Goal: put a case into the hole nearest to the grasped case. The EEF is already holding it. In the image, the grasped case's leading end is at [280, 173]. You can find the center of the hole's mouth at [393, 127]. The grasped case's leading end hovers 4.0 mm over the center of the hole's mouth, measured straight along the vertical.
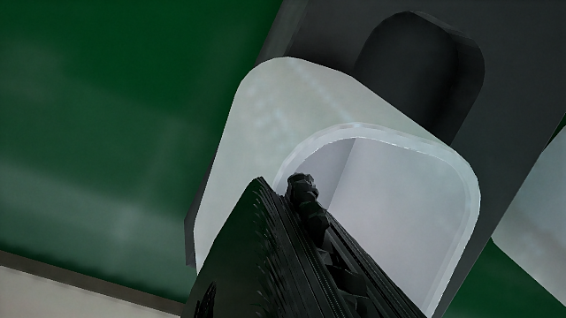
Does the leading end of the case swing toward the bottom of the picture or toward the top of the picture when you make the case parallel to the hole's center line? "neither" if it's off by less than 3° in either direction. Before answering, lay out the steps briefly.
Leading end at [280, 173]
10 mm back along its center line: [290, 194]
If it were straight, that would be at [290, 193]
The difference has a component of 1.1 px toward the bottom of the picture
At about 5.18 px/mm, that's 1.1 / 5.18 = 0.2 mm
Its tail end leans asin(0.2 / 10) = 1° that way, so its leading end points toward the top of the picture
Final answer: neither
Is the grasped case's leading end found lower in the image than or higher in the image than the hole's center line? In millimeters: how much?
6.8 mm lower
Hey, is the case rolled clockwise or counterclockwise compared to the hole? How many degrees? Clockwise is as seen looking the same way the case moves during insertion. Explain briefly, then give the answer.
Across its leading end, its midline runs from [214, 156] to [342, 188]
Matched to the hole, that would run from [216, 149] to [339, 195]
So it's rolled about 7° counterclockwise
Final answer: 7° counterclockwise
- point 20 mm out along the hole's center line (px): [436, 160]
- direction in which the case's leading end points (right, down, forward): [-0.19, -0.35, 0.92]
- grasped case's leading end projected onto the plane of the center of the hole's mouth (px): [276, 166]
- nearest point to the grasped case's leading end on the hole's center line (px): [400, 133]
